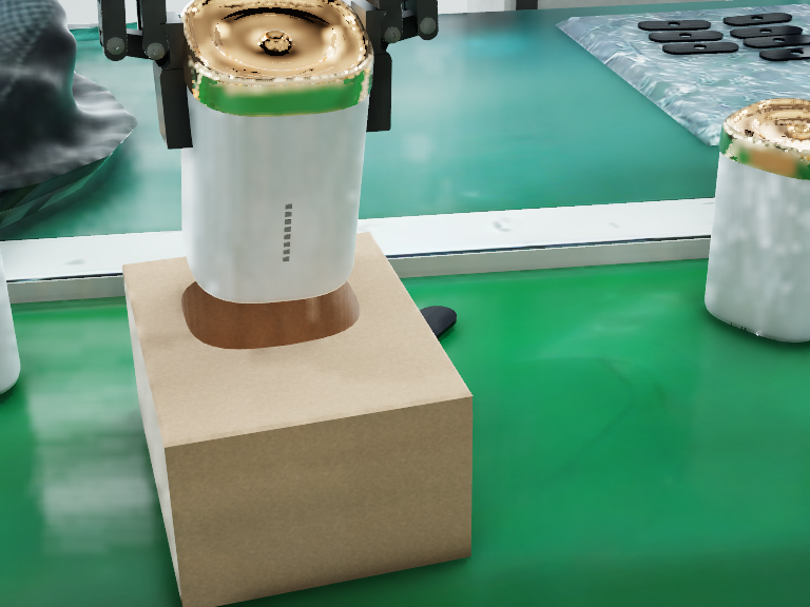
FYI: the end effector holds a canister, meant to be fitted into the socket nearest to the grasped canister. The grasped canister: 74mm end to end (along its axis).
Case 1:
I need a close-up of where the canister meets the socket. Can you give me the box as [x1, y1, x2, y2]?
[30, 0, 520, 490]
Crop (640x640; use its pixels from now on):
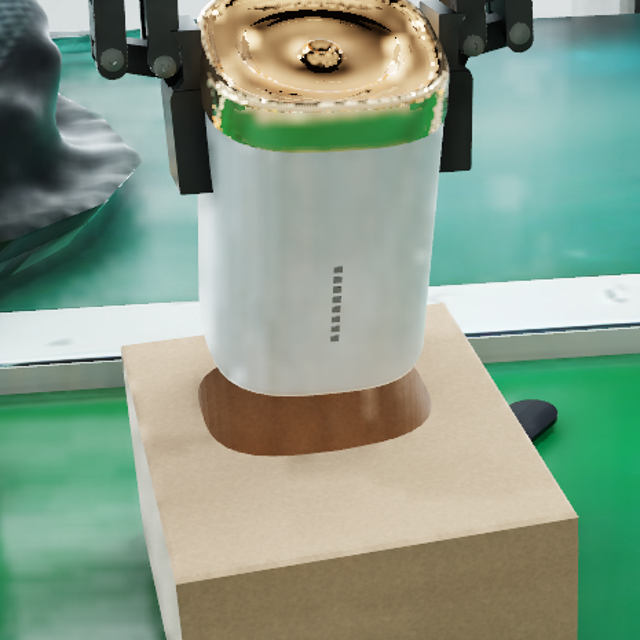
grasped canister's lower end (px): (310, 328)
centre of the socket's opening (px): (313, 396)
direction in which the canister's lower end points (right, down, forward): [-0.10, 0.76, 0.65]
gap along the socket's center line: 15.0 mm
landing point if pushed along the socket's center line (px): (314, 386)

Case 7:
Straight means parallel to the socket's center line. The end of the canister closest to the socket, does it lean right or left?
It leans left.

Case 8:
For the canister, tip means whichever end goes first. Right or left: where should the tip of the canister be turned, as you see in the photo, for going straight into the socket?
right

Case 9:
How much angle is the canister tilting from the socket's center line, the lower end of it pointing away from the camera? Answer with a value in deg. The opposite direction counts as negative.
13

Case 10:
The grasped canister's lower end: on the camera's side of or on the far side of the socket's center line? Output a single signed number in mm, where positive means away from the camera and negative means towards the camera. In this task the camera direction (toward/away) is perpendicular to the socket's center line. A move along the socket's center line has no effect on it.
4.8

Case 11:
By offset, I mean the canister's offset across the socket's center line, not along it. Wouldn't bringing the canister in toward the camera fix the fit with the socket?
Yes
